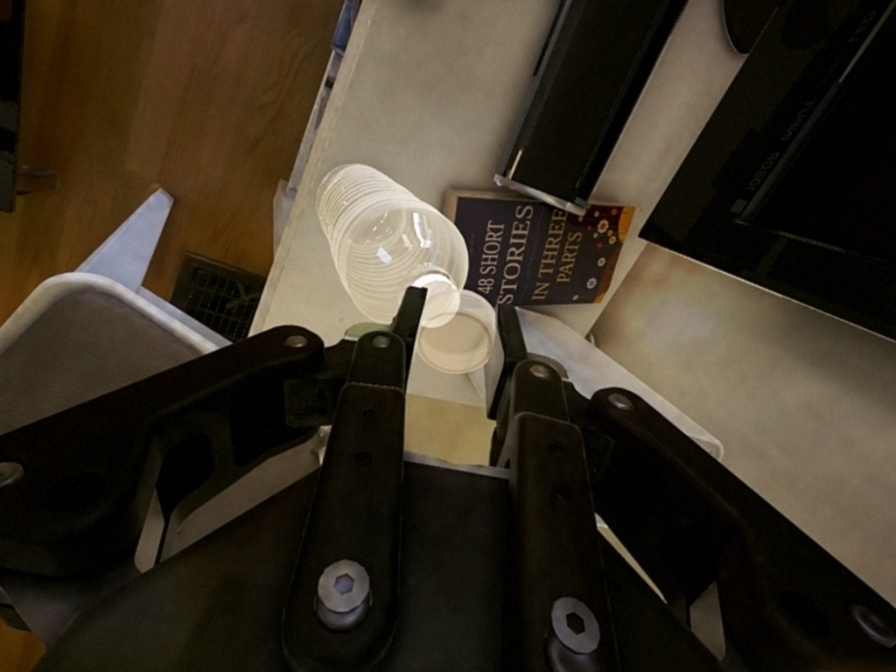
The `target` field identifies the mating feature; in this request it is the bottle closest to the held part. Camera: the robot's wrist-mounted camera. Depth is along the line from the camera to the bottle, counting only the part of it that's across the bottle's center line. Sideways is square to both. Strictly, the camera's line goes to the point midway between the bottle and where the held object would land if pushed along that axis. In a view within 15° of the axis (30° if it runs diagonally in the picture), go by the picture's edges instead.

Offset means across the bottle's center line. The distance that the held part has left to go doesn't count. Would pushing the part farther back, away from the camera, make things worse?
No
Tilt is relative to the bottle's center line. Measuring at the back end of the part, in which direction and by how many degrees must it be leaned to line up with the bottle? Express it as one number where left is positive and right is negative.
-23°
